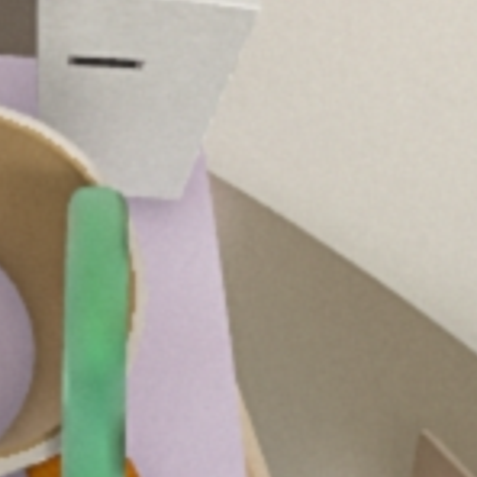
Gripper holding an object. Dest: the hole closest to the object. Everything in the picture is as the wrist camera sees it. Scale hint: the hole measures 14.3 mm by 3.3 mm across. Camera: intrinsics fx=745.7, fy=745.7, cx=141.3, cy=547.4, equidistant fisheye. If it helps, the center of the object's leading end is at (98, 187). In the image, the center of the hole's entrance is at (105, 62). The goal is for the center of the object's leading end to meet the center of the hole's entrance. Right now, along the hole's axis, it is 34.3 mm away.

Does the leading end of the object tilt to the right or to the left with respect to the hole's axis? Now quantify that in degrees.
0°
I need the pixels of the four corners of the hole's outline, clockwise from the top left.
(74, 57), (137, 60), (135, 68), (74, 64)
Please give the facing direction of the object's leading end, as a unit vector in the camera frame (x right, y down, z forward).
[0.01, -1.00, -0.06]
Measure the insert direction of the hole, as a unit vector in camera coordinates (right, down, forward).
[0.02, -1.00, -0.04]
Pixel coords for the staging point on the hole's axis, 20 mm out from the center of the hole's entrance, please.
(102, 132)
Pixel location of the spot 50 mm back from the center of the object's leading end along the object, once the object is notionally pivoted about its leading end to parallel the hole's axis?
(91, 411)
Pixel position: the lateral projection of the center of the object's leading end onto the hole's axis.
(100, 187)
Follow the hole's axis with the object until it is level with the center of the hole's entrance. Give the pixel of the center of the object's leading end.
(103, 62)
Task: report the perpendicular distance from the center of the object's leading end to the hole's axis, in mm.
0 mm
